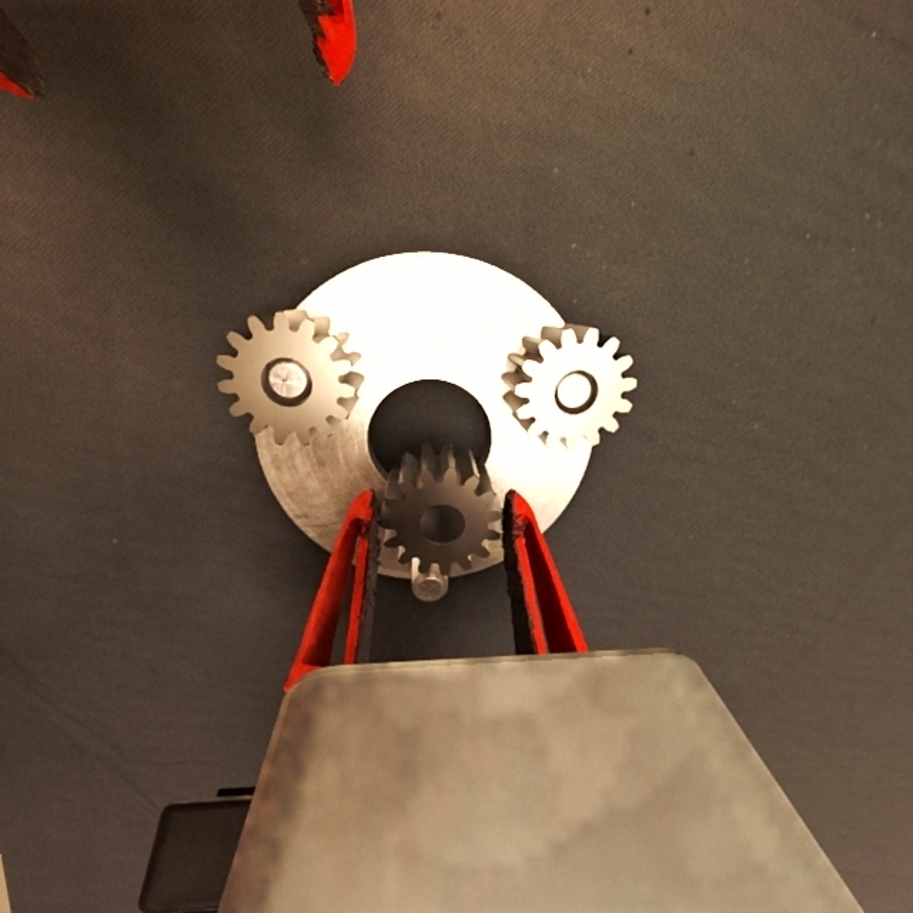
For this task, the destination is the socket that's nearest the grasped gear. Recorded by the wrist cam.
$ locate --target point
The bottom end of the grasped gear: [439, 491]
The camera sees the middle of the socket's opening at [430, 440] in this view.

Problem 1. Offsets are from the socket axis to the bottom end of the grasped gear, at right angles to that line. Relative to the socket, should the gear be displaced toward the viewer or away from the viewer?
Toward the viewer
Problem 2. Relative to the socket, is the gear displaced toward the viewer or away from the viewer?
Away from the viewer
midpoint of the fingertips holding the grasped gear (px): [440, 508]
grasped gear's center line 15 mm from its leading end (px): [441, 509]
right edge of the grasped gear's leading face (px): [492, 486]
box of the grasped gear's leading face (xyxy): [385, 441, 491, 537]
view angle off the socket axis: 19 degrees
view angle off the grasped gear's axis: 26 degrees
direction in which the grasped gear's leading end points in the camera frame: [-0.07, -0.36, 0.93]
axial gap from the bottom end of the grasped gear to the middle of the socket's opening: 11.0 mm
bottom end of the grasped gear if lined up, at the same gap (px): [431, 449]
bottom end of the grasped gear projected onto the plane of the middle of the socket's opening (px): [438, 480]
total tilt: 1 degree
